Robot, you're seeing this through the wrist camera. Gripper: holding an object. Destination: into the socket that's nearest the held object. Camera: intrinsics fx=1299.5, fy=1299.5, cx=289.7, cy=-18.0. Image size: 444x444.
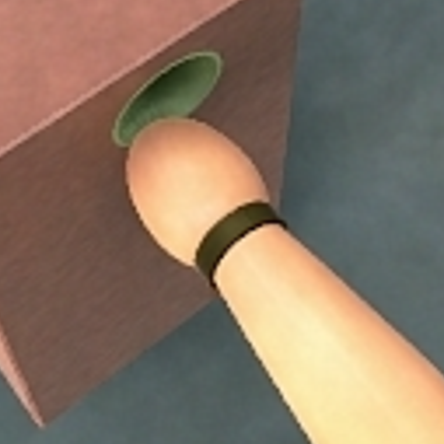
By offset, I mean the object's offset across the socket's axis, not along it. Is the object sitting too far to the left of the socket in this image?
Yes
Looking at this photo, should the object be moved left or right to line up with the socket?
It should be moved right.
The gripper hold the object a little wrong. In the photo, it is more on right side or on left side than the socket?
Left side
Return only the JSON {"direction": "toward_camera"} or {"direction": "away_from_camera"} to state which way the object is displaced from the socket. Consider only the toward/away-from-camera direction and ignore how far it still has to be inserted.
{"direction": "away_from_camera"}
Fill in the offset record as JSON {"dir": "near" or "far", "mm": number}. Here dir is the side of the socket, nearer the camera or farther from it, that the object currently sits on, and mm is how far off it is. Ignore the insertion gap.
{"dir": "far", "mm": 2}
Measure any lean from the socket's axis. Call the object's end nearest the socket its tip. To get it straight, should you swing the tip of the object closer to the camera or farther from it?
closer
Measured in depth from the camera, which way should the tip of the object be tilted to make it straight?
Toward the camera
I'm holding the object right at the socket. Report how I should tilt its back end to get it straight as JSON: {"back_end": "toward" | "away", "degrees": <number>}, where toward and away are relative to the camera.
{"back_end": "away", "degrees": 10}
